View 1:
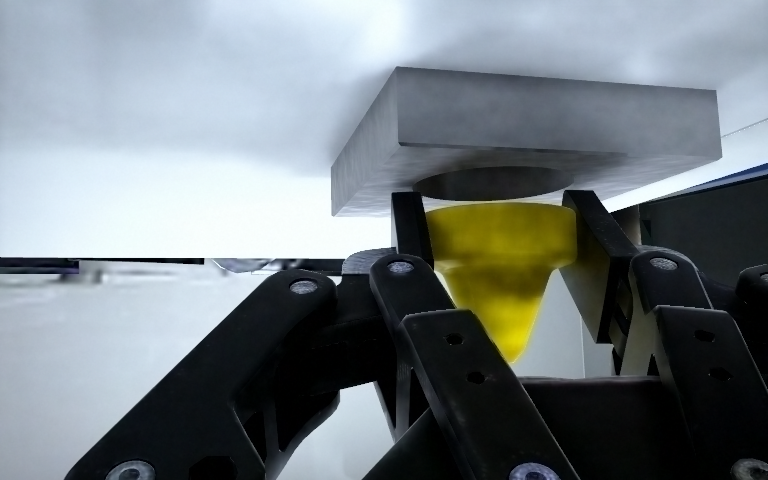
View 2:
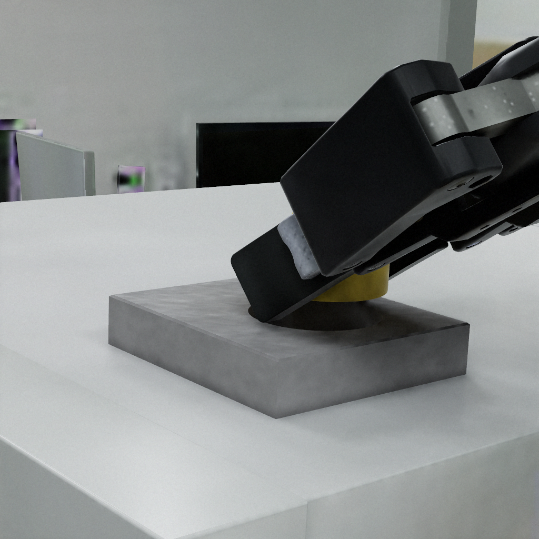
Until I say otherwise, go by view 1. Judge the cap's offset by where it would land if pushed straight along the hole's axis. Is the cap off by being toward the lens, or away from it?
Toward the lens, 2.0 mm.

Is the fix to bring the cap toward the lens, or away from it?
Away from the lens, 2.0 mm.

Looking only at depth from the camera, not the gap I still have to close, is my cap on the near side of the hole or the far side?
It's on the near side.
